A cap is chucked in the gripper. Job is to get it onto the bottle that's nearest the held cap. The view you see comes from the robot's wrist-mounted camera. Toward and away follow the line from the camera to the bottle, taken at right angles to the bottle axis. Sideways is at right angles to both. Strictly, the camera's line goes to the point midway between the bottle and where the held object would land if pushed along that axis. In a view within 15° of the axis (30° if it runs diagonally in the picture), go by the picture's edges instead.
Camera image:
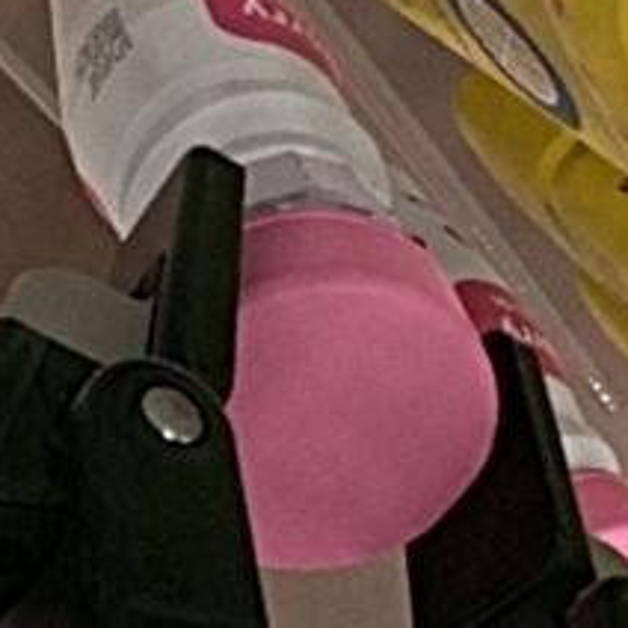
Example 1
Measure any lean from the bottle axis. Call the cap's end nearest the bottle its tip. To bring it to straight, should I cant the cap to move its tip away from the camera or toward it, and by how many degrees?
Tip toward the camera, 8.5°
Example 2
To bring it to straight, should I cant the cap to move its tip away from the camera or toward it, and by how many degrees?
Tip toward the camera, 8.5°
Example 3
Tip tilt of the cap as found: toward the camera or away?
As found, the tip is tilted 8.5° away from the camera.
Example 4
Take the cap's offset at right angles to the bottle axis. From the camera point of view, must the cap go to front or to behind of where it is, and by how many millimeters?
To behind, 1 mm
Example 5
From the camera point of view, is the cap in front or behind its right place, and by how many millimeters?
In front, 1 mm
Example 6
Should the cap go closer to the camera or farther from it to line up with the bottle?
Farther
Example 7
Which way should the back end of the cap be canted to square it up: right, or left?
It should be canted right.
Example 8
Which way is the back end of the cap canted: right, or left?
It's canted left.
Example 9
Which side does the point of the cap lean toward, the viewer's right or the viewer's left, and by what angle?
The viewer's right, 6.5°
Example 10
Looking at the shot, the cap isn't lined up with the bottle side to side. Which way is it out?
Left
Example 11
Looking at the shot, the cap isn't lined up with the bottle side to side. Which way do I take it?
Right
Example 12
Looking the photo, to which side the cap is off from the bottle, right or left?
Left
